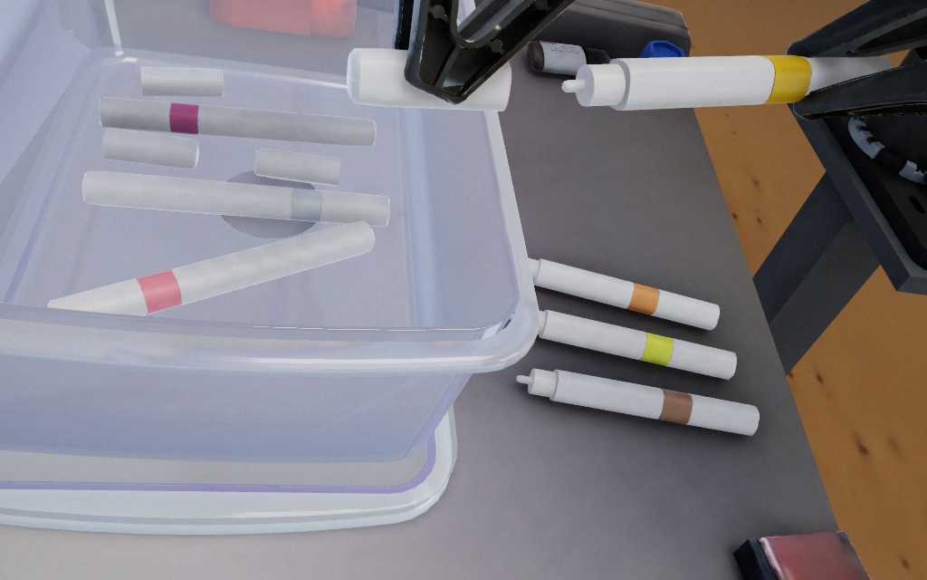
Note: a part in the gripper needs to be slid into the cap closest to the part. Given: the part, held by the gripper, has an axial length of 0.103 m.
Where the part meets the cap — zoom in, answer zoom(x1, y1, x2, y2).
zoom(410, 0, 670, 260)
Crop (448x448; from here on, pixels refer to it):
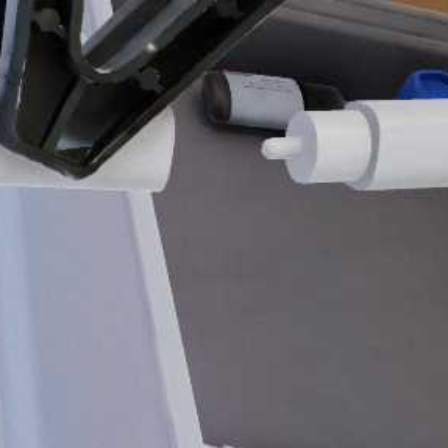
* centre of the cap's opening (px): (157,144)
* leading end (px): (262,148)
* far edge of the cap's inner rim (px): (143,143)
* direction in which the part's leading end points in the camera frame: [-0.94, 0.11, -0.32]
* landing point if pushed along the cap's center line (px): (157,143)
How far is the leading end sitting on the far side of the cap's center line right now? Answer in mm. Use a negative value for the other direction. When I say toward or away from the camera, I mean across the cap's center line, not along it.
-0.1
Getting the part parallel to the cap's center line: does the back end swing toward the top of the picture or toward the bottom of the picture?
down
